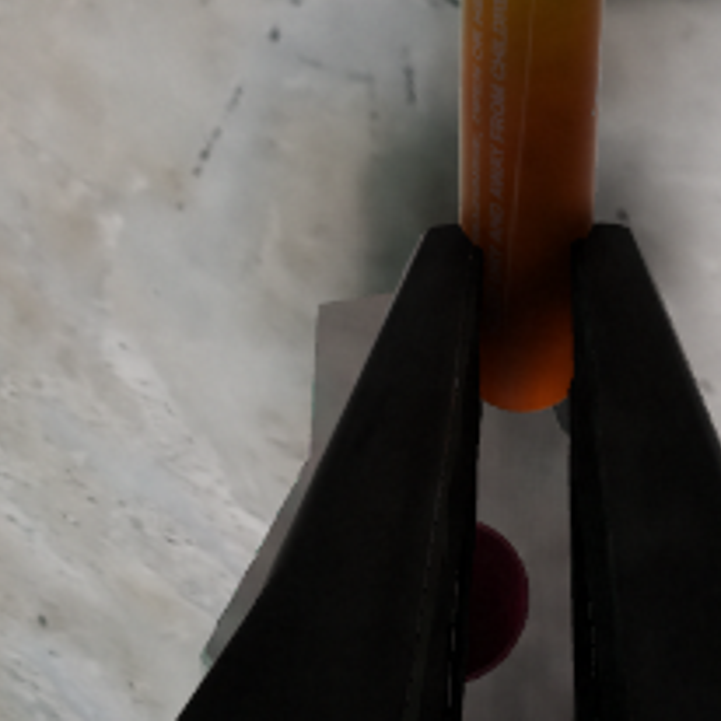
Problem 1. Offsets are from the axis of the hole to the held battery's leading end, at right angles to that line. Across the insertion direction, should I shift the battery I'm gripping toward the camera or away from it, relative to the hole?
I should shift it toward the camera.

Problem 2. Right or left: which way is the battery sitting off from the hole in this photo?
right

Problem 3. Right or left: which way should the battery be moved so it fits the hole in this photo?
left
